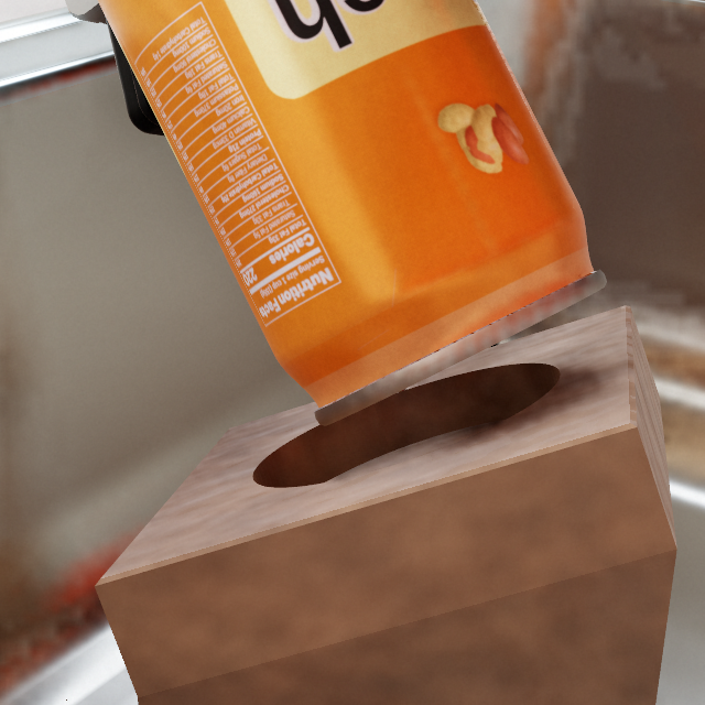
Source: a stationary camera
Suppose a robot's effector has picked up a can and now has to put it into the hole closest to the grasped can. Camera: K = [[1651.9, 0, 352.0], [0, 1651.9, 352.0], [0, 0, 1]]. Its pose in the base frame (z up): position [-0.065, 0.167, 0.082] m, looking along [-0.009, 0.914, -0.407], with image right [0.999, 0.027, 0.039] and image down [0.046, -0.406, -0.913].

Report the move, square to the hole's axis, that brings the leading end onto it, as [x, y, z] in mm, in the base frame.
[-12.4, 7.9, -7.1]
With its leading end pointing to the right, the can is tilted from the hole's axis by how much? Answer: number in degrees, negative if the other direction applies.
7
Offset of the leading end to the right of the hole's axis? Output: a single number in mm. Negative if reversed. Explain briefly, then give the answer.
Leading end at (464, 356), hole at (405, 422)
Gap along the axis ≈ 9.4 mm
Pushed straight in, it lands at (482, 408)
Its miss has a component of 77.0 px to the right
Scale that way ≈ 5.9 px/mm
Offset = 77.0 / 5.9 = 13.1 mm
Answer: 13.1
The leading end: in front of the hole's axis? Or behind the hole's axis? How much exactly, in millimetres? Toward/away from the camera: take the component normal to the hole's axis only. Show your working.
Leading end at (464, 356), hole at (405, 422)
Gap along the axis ≈ 9.4 mm
Pushed straight in, it lands at (482, 408)
Its miss has a component of 12.2 px toward the viewer
Scale that way ≈ 1.24 px/mm
Offset = 12.2 / 1.24 = 9.8 mm
Answer: 9.8 mm in front
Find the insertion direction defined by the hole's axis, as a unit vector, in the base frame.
[0.37, -0.23, -0.90]
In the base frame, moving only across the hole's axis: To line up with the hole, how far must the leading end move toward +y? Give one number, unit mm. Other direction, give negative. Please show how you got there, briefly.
Move to the right ≈ -13.1 mm, along [0.93, 0.12, 0.35]
Move away from the viewer ≈ 9.8 mm, along [-0.03, 0.97, -0.26]
y: -13.1 × 0.12 + 9.8 × 0.97 = 7.9 mm
Answer: 7.9
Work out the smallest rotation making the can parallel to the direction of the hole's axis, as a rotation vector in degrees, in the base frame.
[9, 8, 1]
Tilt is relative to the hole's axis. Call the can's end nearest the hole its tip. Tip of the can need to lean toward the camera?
No
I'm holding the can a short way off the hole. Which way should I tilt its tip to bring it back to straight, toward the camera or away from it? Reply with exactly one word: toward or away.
away
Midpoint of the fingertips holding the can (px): (308, 71)
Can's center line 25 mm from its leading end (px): (396, 221)
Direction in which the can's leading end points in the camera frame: [0.45, 0.89, -0.02]
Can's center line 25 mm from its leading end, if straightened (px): (415, 214)
